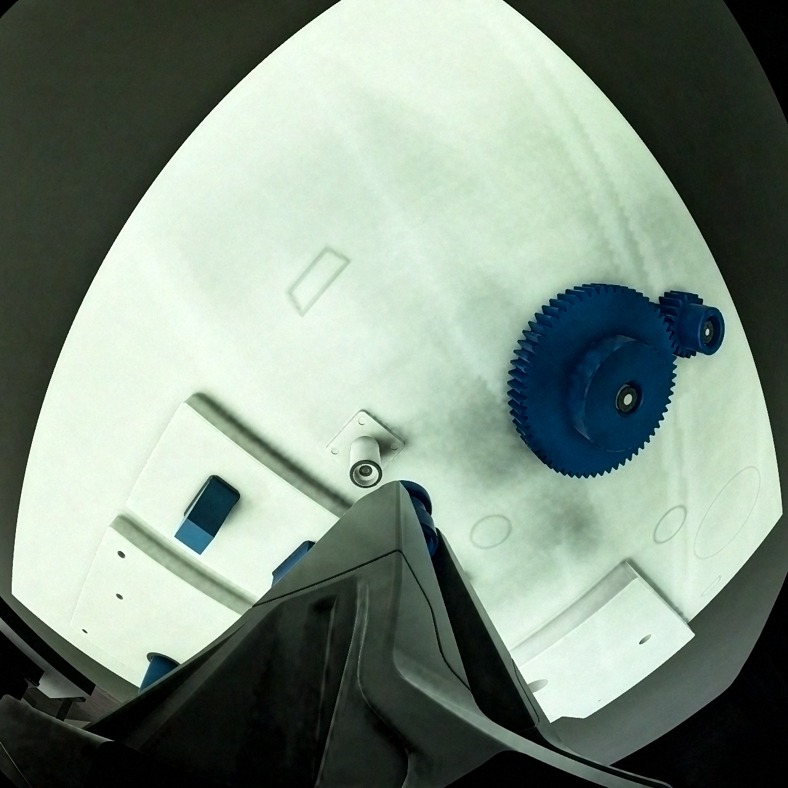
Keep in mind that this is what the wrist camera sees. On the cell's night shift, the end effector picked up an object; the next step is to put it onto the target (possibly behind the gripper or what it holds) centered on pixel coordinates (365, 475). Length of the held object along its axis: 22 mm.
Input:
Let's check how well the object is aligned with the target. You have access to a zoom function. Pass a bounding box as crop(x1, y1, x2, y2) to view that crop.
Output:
crop(310, 370, 470, 530)
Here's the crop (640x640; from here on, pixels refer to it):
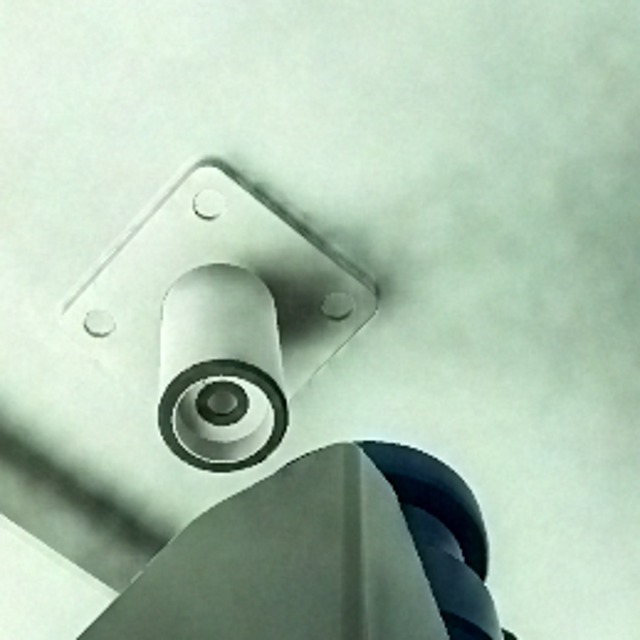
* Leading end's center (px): [360, 538]
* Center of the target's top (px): [223, 420]
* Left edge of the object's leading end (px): [237, 551]
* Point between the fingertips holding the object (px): [342, 582]
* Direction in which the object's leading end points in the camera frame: [-0.07, -0.32, 0.94]
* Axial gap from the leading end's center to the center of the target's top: 9.5 mm
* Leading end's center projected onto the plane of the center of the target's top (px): [345, 457]
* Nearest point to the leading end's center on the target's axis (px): [226, 500]
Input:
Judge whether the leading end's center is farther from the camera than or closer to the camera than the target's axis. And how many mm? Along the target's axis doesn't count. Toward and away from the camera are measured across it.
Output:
3.8 mm farther
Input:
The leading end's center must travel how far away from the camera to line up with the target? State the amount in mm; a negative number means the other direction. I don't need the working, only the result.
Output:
-3.8
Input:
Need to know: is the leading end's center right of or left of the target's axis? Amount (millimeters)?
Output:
7.6 mm right
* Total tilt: 1.8°
